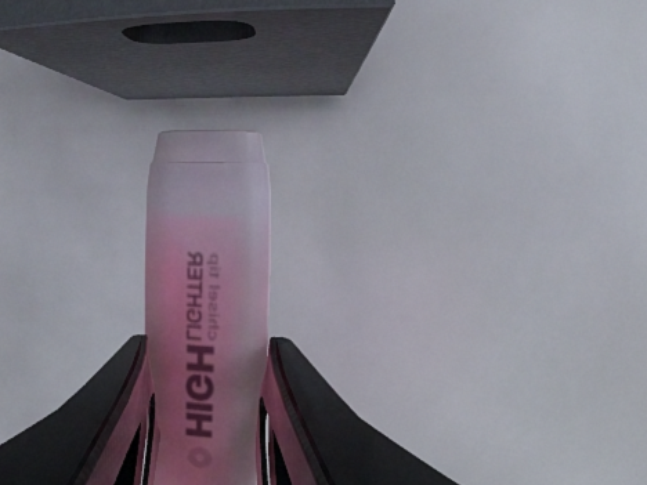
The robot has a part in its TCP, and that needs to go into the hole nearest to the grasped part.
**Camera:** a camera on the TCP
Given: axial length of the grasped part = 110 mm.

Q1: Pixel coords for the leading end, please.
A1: (209, 131)

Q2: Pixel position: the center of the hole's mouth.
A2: (188, 33)

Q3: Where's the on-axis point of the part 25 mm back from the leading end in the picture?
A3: (207, 258)

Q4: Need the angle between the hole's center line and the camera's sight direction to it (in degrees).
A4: 74.2

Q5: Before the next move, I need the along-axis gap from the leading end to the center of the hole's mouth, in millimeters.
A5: 20

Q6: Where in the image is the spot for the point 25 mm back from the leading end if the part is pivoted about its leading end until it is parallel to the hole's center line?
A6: (209, 258)

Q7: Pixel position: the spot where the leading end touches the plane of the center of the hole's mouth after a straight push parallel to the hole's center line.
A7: (210, 35)

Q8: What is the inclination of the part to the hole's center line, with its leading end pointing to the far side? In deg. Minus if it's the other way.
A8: +0.8

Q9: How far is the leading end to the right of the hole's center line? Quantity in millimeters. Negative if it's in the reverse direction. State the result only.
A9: +4

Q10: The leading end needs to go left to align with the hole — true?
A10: yes

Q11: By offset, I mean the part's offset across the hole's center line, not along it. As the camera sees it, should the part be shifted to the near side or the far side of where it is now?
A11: the near side

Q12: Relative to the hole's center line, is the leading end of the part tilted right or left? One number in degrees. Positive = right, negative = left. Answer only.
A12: +0.5
